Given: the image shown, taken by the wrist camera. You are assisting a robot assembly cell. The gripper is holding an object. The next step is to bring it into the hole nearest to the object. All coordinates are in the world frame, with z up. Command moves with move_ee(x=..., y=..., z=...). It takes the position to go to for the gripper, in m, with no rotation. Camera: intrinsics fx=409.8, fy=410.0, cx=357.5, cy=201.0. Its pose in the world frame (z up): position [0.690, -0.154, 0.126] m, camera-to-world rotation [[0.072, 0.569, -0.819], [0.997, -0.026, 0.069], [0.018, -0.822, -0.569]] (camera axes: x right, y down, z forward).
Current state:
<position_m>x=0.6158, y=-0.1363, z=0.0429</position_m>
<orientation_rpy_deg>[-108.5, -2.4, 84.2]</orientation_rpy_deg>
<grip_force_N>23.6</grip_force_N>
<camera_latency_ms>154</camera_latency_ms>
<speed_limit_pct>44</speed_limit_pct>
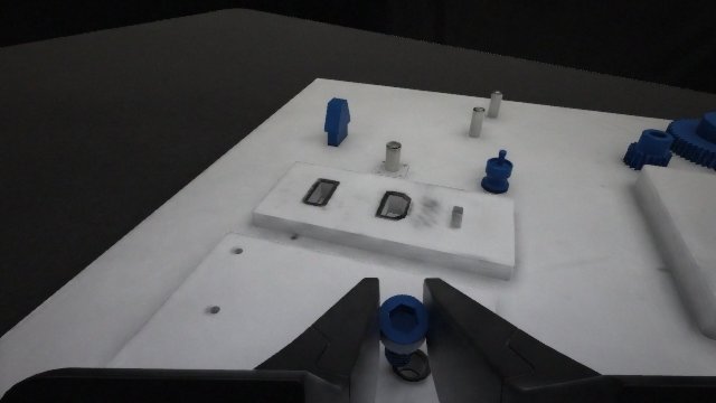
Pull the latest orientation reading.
[-108.5, -2.4, 84.2]
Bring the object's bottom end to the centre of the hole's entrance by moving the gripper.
move_ee(x=0.6168, y=-0.1323, z=0.0385)
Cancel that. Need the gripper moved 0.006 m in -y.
move_ee(x=0.6158, y=-0.1423, z=0.0429)
